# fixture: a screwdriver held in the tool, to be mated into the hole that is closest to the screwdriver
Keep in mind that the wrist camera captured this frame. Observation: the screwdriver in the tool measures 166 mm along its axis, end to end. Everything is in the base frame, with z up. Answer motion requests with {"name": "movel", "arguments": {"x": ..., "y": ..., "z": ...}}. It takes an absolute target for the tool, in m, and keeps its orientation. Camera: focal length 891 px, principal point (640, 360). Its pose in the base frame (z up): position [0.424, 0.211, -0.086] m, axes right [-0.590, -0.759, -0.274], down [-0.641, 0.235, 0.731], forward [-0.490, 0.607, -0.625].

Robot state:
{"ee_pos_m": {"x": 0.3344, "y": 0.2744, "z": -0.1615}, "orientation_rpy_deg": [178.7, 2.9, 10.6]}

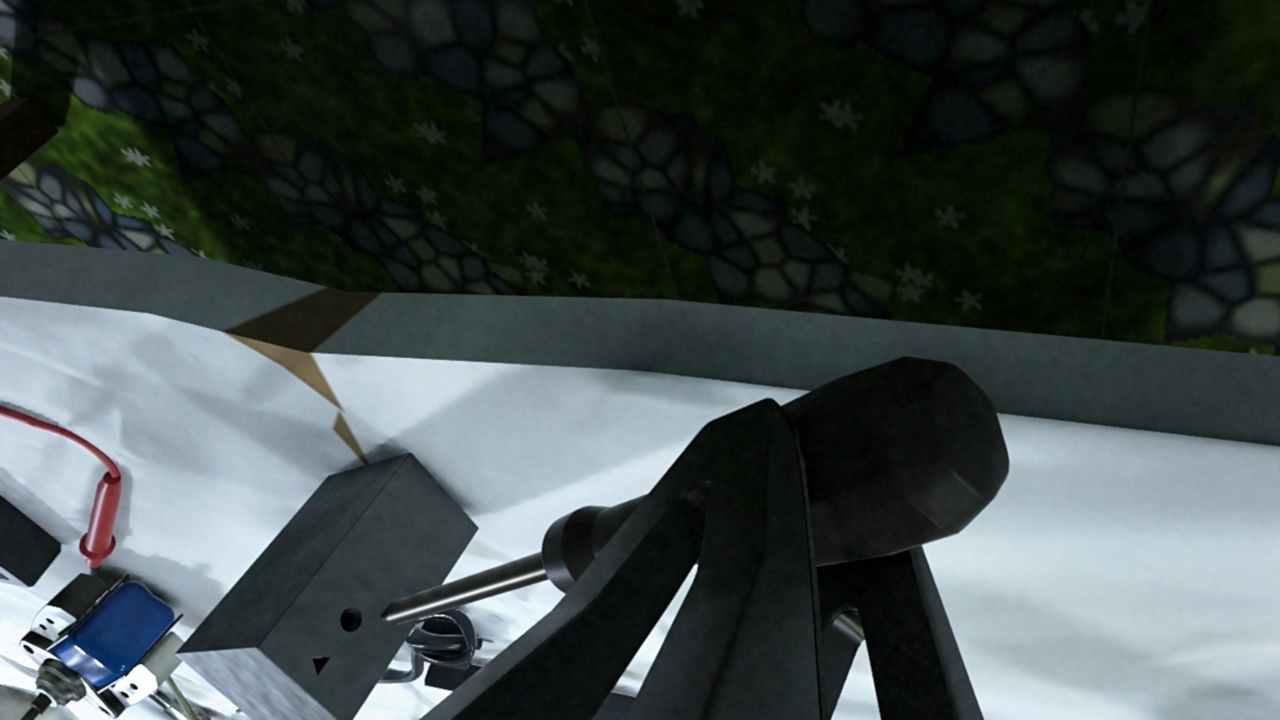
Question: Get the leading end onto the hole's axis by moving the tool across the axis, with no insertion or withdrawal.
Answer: {"name": "movel", "arguments": {"x": 0.3325, "y": 0.2744, "z": -0.1629}}
